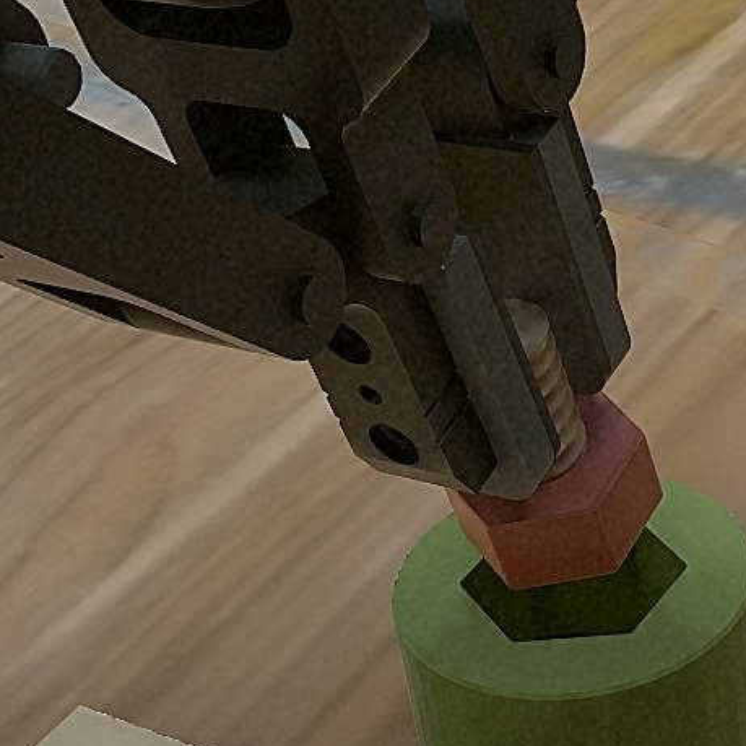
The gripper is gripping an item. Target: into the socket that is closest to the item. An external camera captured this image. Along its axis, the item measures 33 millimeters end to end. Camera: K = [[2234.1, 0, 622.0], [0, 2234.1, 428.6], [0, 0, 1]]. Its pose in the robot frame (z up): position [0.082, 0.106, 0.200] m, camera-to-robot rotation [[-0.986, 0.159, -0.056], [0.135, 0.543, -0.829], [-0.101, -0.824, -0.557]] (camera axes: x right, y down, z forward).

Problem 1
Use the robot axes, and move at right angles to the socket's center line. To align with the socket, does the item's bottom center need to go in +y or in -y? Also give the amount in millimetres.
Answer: 4.0 mm +y

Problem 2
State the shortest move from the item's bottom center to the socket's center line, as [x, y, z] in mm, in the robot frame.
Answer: [0.0, 4.0, 0.0]

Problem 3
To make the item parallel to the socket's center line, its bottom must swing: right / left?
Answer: left

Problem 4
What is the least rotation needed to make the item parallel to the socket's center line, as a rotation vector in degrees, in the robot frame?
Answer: [10, -9, 0]

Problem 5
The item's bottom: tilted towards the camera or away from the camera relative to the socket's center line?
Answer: away

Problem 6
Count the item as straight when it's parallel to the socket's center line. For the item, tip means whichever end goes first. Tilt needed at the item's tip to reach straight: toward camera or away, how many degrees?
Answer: Toward, 10.0°

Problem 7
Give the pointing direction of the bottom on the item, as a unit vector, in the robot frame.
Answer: [-0.15, -0.17, -0.97]

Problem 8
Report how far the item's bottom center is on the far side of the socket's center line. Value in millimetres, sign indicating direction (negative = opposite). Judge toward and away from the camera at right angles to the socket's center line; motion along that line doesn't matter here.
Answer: 4.0

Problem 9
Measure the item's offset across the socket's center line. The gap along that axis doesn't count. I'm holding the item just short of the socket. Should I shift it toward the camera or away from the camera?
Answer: I should shift it toward the camera.
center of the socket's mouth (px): (573, 574)
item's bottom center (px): (563, 516)
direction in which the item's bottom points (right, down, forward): [0.22, 0.69, 0.69]
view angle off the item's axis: 44.8°
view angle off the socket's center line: 52.6°
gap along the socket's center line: 6.2 mm
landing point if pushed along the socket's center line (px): (569, 555)
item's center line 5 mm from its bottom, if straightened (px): (558, 484)
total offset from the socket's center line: 4.0 mm
